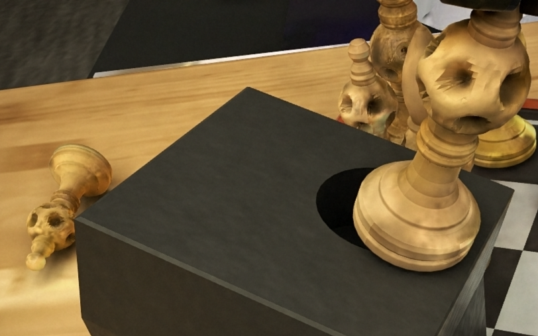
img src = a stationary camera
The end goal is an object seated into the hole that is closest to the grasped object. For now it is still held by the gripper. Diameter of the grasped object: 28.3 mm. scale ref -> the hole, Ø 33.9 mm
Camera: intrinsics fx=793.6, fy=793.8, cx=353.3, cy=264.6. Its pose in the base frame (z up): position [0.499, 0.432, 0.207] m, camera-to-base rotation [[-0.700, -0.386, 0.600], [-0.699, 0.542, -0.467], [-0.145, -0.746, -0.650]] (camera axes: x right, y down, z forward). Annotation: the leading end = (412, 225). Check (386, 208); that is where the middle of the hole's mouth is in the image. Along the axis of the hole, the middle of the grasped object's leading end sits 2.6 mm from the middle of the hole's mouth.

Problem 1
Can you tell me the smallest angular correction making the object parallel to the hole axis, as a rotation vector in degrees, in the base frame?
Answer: [5, 7, 3]
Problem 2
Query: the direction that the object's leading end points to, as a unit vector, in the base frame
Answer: [0.35, 0.13, -0.93]
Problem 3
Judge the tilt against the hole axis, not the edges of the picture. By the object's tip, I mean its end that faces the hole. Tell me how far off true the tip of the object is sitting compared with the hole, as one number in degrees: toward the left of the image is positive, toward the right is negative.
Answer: 4°
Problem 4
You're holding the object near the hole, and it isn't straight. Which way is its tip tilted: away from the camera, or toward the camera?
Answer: away
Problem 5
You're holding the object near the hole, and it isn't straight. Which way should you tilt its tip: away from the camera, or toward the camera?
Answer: toward
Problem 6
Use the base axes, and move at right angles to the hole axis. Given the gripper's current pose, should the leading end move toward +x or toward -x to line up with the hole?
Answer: +x
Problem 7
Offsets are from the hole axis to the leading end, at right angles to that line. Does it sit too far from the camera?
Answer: No.
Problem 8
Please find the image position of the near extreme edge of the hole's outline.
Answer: (373, 251)
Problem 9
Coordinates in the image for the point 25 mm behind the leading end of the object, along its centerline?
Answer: (443, 144)
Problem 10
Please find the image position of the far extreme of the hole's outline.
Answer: (396, 171)
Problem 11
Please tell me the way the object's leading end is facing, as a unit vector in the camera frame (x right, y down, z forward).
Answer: [-0.20, 0.63, 0.75]
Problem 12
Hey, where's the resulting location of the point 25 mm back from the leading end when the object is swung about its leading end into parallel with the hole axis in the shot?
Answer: (438, 133)
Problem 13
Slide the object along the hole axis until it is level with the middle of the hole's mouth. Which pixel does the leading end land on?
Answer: (409, 234)
